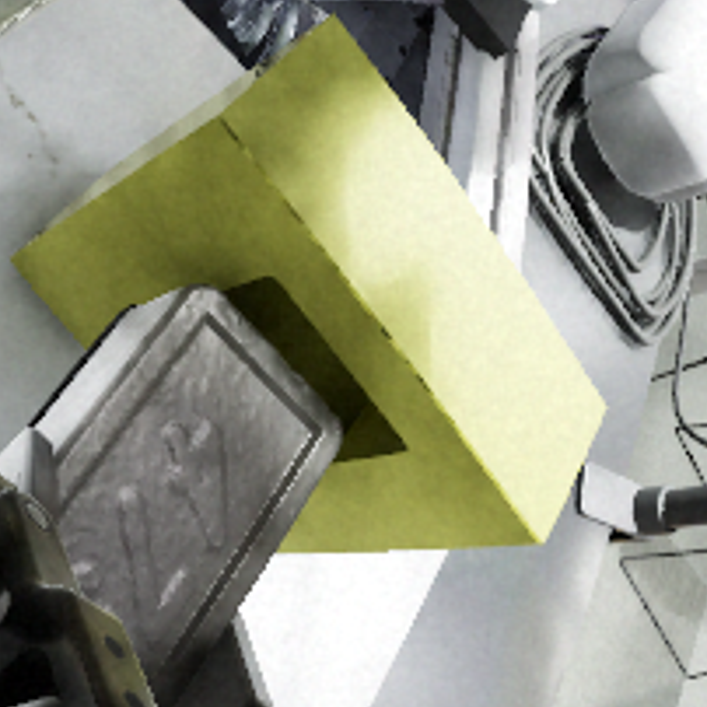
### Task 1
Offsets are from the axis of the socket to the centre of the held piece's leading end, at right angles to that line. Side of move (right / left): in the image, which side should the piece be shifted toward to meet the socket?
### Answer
Right
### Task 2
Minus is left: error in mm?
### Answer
-12.3 mm
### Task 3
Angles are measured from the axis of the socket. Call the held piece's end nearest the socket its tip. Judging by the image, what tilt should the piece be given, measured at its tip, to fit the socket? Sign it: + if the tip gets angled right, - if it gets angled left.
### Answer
4.3°
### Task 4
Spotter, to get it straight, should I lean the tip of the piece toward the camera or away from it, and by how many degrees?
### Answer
Away from the camera, 3.3°
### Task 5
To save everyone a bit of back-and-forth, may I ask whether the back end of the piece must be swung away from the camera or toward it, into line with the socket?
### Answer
Toward
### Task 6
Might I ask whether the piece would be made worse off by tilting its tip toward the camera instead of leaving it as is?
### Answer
Yes
